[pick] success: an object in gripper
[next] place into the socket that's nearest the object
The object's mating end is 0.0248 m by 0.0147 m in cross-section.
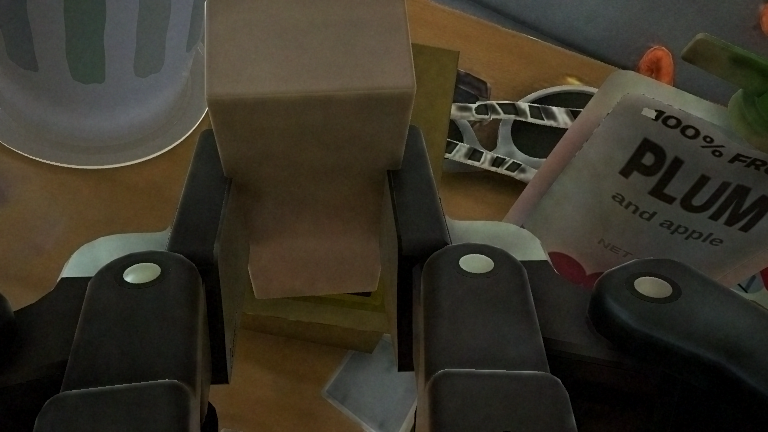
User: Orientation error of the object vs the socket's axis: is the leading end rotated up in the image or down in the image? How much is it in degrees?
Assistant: 21° down

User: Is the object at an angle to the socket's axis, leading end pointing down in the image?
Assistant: Yes

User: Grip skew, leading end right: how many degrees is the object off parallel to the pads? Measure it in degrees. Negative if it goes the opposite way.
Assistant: 0

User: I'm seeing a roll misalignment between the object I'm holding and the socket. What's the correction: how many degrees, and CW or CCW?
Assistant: 12° CW

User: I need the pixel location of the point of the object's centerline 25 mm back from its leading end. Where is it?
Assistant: (313, 213)

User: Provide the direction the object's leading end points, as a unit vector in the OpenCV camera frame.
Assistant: [-0.07, 0.41, 0.91]

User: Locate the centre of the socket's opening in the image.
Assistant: (328, 259)

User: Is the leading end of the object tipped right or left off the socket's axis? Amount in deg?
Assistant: 1° right

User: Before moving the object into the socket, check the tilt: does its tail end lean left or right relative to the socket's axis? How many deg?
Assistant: 1° left

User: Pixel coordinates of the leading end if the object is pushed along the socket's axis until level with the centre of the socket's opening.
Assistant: (314, 261)

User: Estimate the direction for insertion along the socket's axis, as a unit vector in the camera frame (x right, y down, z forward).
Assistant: [-0.09, 0.05, 0.99]

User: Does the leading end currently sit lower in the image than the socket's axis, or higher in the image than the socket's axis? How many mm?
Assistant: 0 mm

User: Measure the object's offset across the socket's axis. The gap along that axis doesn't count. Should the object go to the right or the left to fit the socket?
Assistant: It should go to the right.

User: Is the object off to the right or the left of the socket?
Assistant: It's off to the left.

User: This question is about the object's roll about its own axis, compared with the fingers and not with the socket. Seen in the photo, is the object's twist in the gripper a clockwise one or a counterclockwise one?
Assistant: It's a counterclockwise twist.
